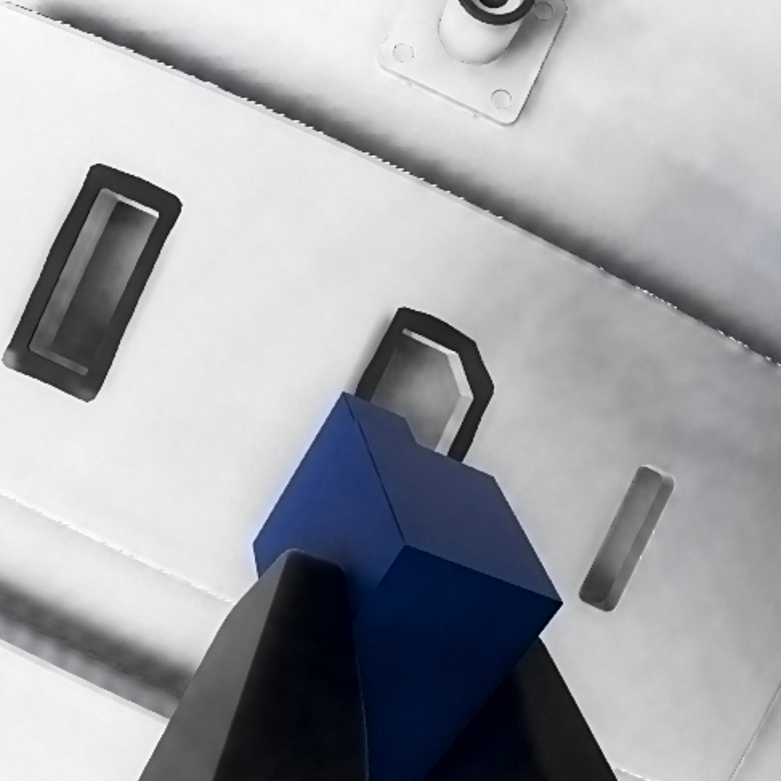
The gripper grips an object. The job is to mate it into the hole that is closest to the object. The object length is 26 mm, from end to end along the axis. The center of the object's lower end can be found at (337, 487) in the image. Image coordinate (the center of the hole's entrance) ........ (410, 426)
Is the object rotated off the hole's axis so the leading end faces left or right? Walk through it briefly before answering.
Leading end at (337, 487)
20 mm back along its center line: (384, 637)
If it were straight, that would be at (342, 523)
The difference has a component of 43.8 px right
At about 14.67 px/mm, that's 43.8 / 14.67 = 3.0 mm
Its rear end leans asin(3.0 / 20) = 9° that way, so its leading end points left
=> left
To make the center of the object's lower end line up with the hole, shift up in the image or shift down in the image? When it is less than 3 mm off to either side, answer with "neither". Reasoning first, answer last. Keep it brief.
Leading end at (337, 487), hole at (410, 426)
Gap along the axis ≈ 21.0 mm
Pushed straight in, it lands at (333, 463)
Its miss has a component of 36.5 px down in the image
Scale that way ≈ 9.43 px/mm
Offset = 36.5 / 9.43 = 3.9 mm
=> up
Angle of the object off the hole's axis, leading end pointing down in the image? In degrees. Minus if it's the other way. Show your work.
Leading end at (337, 487)
20 mm back along its center line: (384, 637)
If it were straight, that would be at (342, 523)
The difference has a component of 121.1 px down in the image
At about 14.32 px/mm, that's 121.1 / 14.32 = 8.5 mm
Its rear end leans asin(8.5 / 20) = 25° that way, so its leading end points up in the image
=> -25
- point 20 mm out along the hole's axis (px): (430, 440)
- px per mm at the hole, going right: 9.4
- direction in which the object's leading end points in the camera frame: [-0.18, -0.50, 0.85]
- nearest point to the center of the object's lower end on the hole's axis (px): (431, 441)
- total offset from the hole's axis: 9.0 mm
